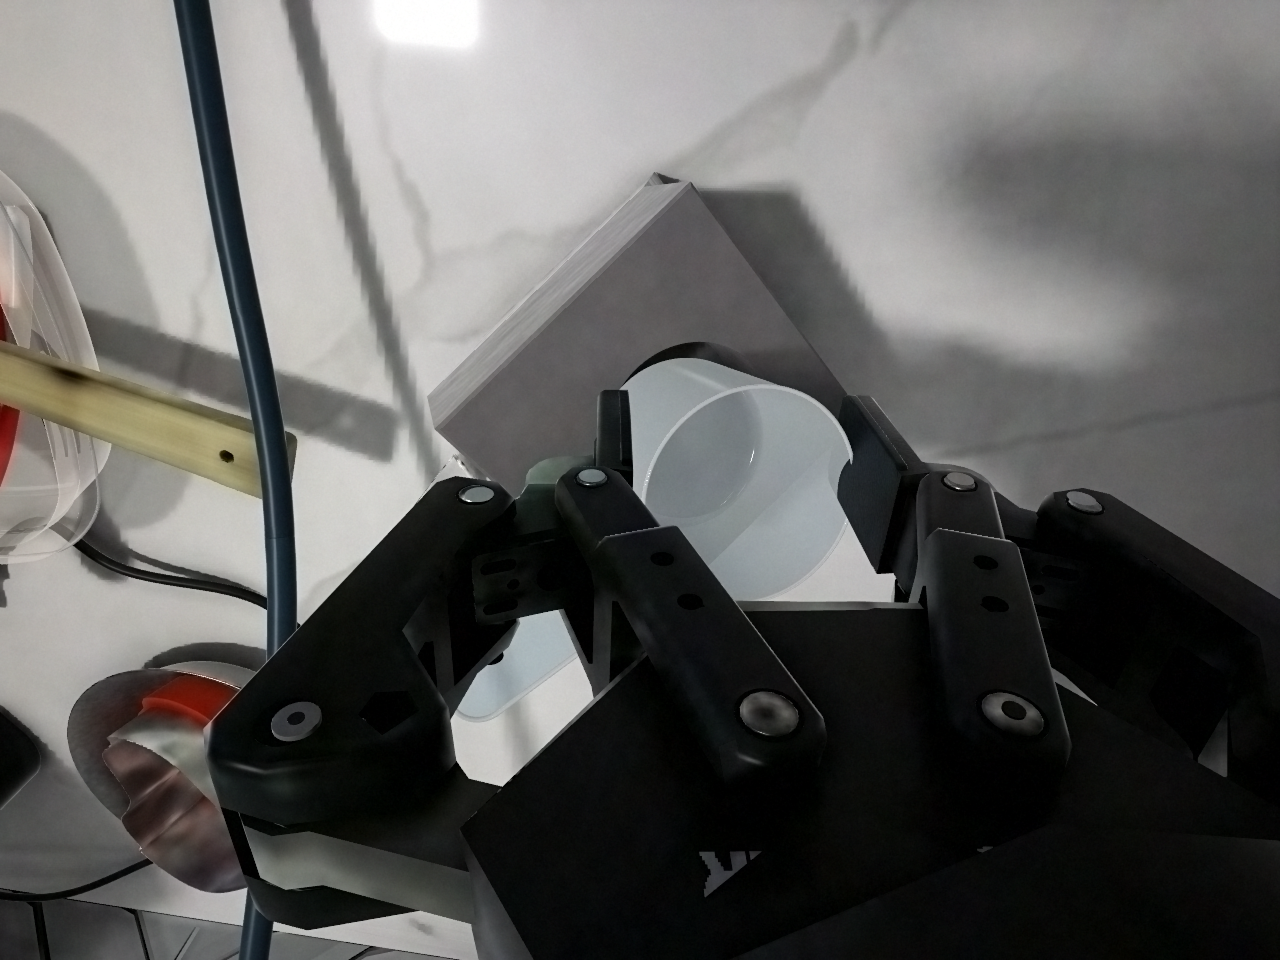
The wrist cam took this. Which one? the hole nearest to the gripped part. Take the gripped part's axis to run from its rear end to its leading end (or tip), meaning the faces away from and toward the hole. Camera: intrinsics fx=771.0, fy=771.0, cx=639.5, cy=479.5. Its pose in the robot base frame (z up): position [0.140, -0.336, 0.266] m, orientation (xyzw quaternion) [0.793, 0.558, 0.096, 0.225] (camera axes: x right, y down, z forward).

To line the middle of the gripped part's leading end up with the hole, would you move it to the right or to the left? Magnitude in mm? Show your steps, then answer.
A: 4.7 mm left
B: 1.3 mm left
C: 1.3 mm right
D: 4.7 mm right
Leading end at (678, 443), hole at (693, 432)
Gap along the axis ≈ 1.4 mm
Pushed straight in, it lands at (676, 442)
Its miss has a component of 16.8 px to the left
Scale that way ≈ 3.59 px/mm
Offset = 16.8 / 3.59 = 4.7 mm
=> D
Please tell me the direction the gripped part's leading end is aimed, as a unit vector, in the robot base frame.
[0.03, -0.40, -0.91]
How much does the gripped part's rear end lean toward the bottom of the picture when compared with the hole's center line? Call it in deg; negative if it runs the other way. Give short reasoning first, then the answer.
Leading end at (678, 443)
30 mm back along its center line: (721, 475)
If it were straight, that would be at (724, 478)
The difference has a component of 3.3 px toward the top of the picture
At about 4.22 px/mm, that's 3.3 / 4.22 = 0.8 mm
Its rear end leans asin(0.8 / 30) = 2° that way, so its leading end points toward the bottom of the picture
=> -2
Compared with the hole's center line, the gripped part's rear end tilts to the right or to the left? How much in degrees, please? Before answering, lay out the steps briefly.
Leading end at (678, 443)
30 mm back along its center line: (721, 475)
If it were straight, that would be at (724, 478)
The difference has a component of 3.0 px to the left
At about 4.13 px/mm, that's 3.0 / 4.13 = 0.7 mm
Its rear end leans asin(0.7 / 30) = 1° that way, so its leading end points to the right
=> Left, 1°
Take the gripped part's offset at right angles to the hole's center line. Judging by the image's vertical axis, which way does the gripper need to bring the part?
Up
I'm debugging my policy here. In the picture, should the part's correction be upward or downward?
Upward
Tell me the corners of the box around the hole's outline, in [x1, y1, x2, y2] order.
[606, 341, 775, 517]
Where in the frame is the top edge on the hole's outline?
(695, 341)
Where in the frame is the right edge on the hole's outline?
(775, 426)
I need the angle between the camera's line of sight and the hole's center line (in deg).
26°
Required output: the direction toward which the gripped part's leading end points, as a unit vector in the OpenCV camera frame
[-0.27, -0.29, 0.92]
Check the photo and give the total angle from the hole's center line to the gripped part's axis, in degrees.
2°
